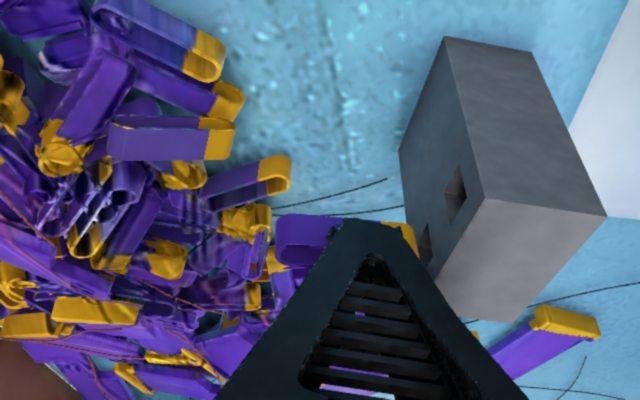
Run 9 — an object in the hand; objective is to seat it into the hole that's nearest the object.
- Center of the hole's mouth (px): [423, 250]
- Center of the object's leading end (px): [416, 249]
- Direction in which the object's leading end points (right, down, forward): [0.98, 0.09, 0.17]
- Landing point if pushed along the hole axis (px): [427, 251]
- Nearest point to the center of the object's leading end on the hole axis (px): [412, 249]
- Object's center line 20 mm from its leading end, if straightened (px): [347, 240]

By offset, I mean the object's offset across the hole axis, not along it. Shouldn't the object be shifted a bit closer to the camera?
No

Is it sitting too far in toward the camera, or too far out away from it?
Too far in toward the camera

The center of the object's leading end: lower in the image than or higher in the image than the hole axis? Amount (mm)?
0.0 mm

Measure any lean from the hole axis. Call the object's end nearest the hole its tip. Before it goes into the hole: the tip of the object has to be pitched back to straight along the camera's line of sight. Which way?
Toward the lens

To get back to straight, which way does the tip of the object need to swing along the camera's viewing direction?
Toward the camera

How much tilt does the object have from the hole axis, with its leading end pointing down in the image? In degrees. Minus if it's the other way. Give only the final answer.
-3

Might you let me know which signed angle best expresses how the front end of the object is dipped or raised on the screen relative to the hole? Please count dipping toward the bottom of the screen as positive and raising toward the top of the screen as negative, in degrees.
-3°
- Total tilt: 4°
